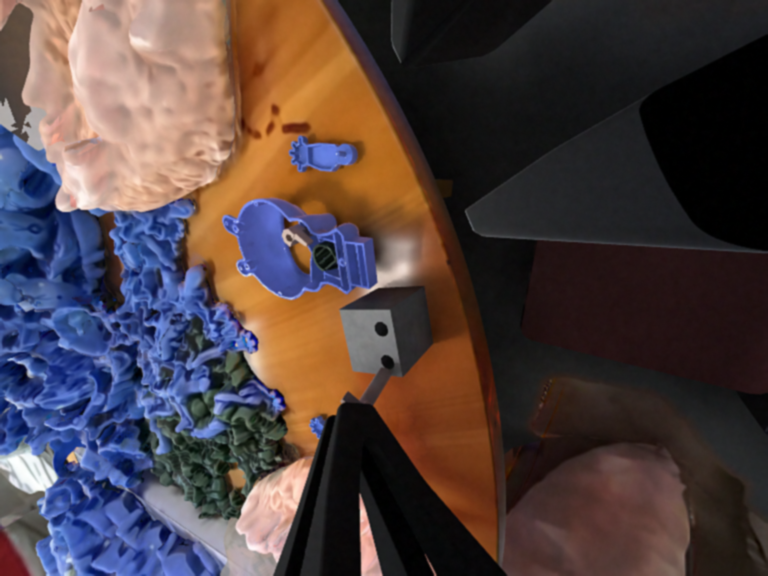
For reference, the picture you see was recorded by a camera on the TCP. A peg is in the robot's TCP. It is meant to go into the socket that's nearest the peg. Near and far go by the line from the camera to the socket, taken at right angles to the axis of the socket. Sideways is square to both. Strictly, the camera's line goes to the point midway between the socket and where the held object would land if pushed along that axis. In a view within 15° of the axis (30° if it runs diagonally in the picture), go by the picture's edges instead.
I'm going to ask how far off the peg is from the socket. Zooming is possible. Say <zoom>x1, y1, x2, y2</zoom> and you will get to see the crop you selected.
<zoom>330, 320, 430, 420</zoom>
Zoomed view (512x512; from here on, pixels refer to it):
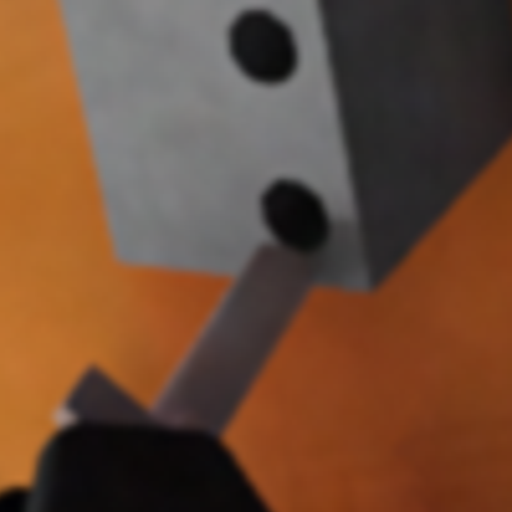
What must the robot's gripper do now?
Swing the peg's rear end 9° toward the top of the picture, pivoting on its leading end. Shift the peg 2.8 mm toward the top of the picture and 2.8 mm to the near side. Then guide it straight in.
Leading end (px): (281, 270)
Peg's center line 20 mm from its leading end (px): (190, 414)
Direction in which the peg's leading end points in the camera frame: [0.38, -0.38, 0.85]
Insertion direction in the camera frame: [0.50, -0.28, 0.82]
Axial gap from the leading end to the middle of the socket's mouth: 3.4 mm
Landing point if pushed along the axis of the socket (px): (299, 253)
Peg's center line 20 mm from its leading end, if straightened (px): (162, 388)
